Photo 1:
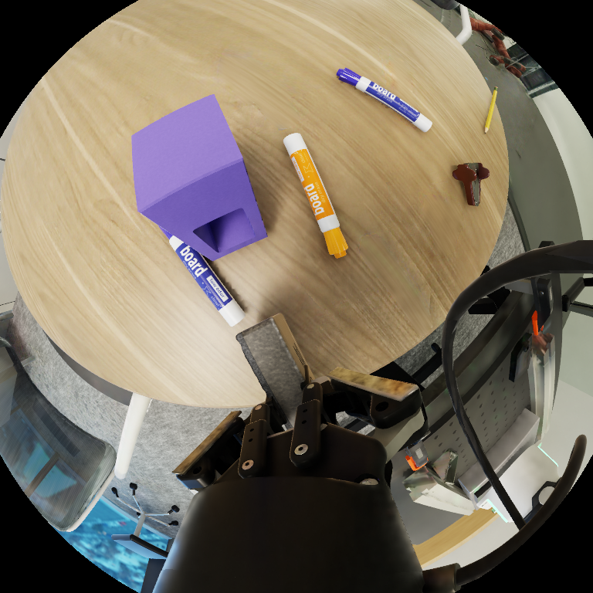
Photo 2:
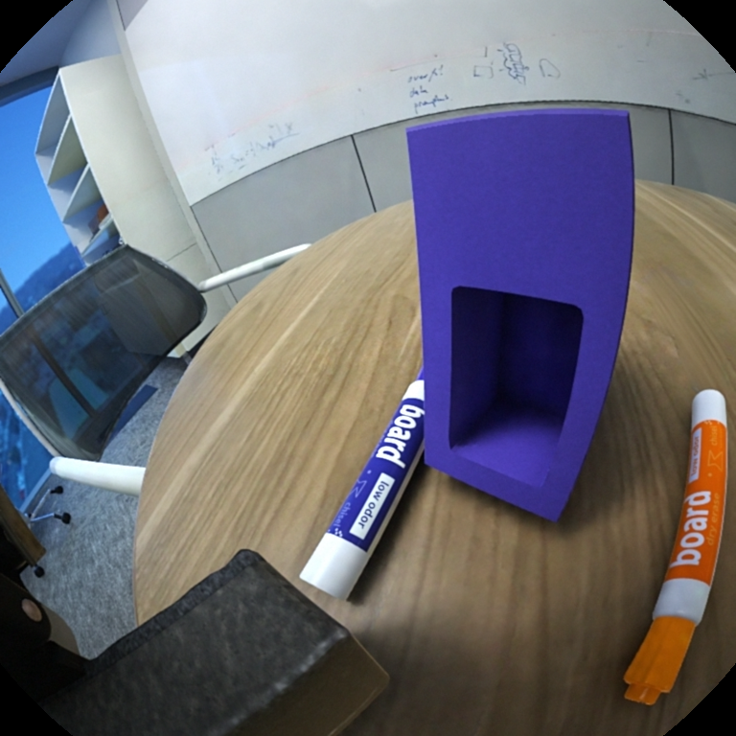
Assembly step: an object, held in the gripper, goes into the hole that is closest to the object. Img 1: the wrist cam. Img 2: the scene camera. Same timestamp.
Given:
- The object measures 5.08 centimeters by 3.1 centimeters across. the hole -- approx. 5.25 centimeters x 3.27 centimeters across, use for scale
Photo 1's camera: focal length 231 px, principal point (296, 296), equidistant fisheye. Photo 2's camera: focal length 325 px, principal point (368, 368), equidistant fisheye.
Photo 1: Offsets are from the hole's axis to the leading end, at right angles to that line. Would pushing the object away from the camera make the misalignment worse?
Yes
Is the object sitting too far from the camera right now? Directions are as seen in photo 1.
Yes
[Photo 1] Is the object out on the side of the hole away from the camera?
Yes
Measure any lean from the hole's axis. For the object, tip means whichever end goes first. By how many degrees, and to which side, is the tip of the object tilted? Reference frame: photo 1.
3° to the left
